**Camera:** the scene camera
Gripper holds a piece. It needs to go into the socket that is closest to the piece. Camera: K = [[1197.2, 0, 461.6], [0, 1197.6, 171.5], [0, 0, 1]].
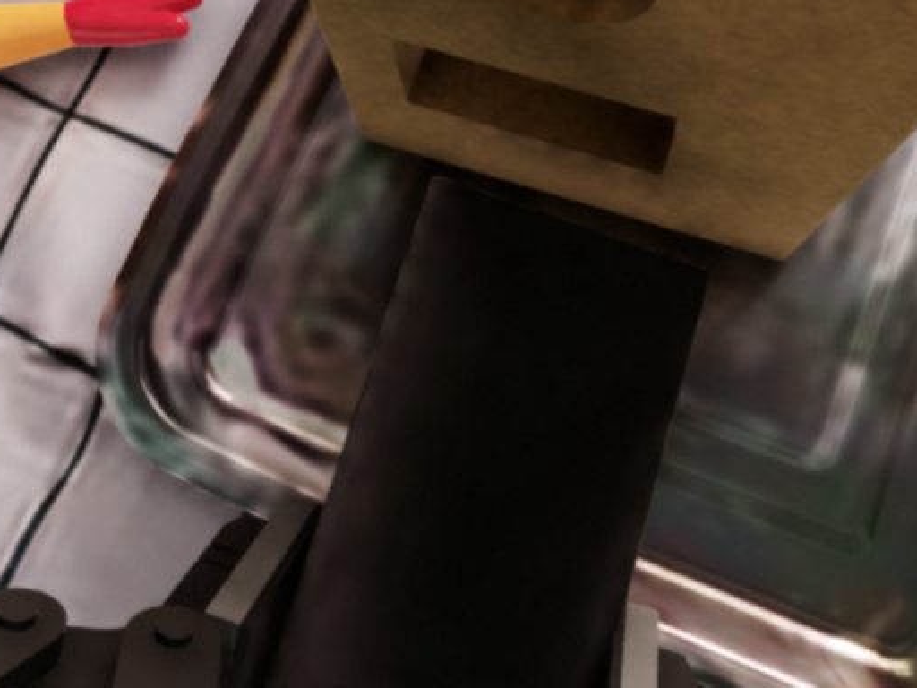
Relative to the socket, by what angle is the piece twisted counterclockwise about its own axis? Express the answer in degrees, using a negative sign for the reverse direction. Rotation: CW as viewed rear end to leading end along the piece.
-9
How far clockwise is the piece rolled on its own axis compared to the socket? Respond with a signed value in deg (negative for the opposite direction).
9
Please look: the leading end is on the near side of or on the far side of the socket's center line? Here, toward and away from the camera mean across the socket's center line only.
Far side
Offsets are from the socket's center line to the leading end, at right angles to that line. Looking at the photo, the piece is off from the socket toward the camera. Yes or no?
No
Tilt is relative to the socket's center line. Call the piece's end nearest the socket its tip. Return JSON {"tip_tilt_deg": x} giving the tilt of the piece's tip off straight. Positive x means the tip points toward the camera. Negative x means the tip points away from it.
{"tip_tilt_deg": -5}
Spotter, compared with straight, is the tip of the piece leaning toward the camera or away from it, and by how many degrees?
Away from the camera, 5°
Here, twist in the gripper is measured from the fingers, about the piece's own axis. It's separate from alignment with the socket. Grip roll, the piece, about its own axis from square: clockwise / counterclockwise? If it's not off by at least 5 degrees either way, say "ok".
Clockwise
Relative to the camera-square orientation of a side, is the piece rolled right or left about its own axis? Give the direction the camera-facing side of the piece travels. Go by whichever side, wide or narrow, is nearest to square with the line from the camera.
Right
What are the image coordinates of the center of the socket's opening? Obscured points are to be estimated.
(533, 110)
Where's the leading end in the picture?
(557, 243)
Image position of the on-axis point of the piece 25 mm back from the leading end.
(516, 380)
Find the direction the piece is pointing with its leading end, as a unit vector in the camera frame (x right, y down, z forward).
[0.30, -0.89, 0.34]
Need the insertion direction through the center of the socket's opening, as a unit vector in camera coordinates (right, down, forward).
[0.30, -0.92, 0.26]
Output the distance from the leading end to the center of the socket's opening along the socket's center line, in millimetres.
20.1
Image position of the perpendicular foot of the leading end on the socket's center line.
(499, 217)
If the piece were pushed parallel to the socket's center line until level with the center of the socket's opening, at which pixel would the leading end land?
(589, 137)
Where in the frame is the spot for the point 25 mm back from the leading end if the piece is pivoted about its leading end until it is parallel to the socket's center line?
(515, 381)
